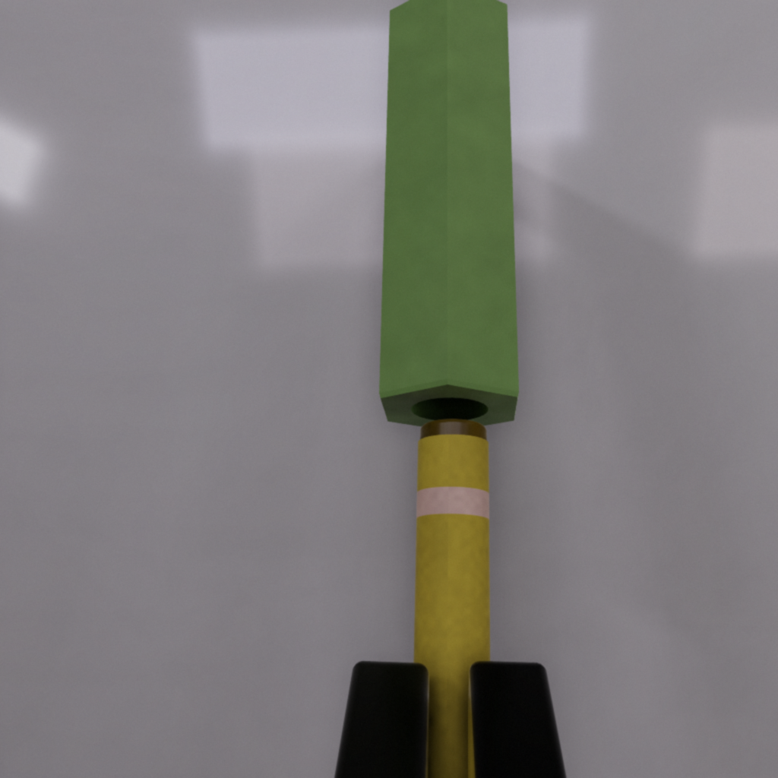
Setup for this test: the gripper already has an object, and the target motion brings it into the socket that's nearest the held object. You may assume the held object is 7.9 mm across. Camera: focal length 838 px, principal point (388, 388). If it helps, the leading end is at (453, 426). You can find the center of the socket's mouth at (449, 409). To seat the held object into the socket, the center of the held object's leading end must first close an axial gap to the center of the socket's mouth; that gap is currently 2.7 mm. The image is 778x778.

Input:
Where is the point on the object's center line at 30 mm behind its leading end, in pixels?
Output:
(451, 711)
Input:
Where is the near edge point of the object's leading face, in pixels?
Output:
(453, 417)
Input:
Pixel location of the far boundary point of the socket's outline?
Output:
(449, 421)
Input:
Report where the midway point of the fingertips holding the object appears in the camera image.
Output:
(451, 751)
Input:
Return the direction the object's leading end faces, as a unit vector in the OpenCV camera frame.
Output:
[0.03, -0.95, 0.31]
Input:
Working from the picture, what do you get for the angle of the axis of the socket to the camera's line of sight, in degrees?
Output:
72.1°
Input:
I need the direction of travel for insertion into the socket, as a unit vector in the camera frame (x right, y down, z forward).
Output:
[0.02, -0.94, 0.33]
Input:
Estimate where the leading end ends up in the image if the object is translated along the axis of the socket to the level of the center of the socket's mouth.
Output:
(453, 403)
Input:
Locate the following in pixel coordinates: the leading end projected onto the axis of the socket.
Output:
(449, 431)
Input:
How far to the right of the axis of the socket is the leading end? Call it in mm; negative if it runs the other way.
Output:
0.4
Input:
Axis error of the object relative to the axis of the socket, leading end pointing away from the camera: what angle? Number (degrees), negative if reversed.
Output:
-1.4
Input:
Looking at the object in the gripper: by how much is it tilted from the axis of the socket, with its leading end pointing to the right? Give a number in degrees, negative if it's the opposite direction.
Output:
0.5
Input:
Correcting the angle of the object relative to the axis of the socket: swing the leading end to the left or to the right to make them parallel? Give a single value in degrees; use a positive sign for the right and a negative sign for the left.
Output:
-0.5
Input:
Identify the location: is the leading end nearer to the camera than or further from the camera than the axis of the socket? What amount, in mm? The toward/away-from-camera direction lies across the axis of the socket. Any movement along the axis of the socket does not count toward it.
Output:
Nearer, 2.2 mm
